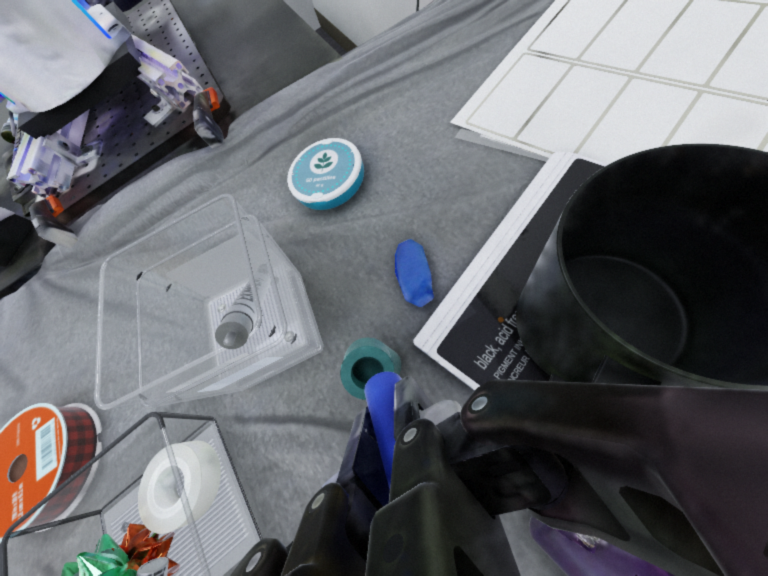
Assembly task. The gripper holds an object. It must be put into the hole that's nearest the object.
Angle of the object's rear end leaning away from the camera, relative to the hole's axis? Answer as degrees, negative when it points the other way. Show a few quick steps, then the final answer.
Leading end at [383, 387]
10 mm back along its center line: [389, 404]
If it were straight, that would be at [385, 396]
The difference has a component of 9.5 px further from the camera
At about 2.5 px/mm, that's 9.5 / 2.5 = 3.8 mm
Its rear end leans asin(3.8 / 10) = 22° that way, so its leading end points nearer to the camera
=> 22

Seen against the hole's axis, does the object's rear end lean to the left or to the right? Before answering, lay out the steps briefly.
Leading end at [383, 387]
10 mm back along its center line: [389, 404]
If it were straight, that would be at [385, 396]
The difference has a component of 3.7 px to the right
At about 2.51 px/mm, that's 3.7 / 2.51 = 1.5 mm
Its rear end leans asin(1.5 / 10) = 9° that way, so its leading end points to the left
=> right

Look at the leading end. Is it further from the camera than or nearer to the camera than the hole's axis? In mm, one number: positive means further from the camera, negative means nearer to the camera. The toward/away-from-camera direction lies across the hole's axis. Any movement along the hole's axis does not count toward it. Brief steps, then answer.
Leading end at [383, 387], hole at [367, 373]
Gap along the axis ≈ 34.3 mm
Pushed straight in, it lands at [380, 365]
Its miss has a component of 6.8 px nearer to the camera
Scale that way ≈ 1.82 px/mm
Offset = 6.8 / 1.82 = 3.7 mm
=> -3.7
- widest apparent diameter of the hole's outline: 33 px
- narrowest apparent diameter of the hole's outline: 33 px
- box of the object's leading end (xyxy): [364, 371, 402, 402]
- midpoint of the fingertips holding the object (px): [398, 414]
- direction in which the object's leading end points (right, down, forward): [-0.22, -0.38, 0.90]
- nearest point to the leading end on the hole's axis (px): [367, 397]
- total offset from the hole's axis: 8.3 mm
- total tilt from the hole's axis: 24°
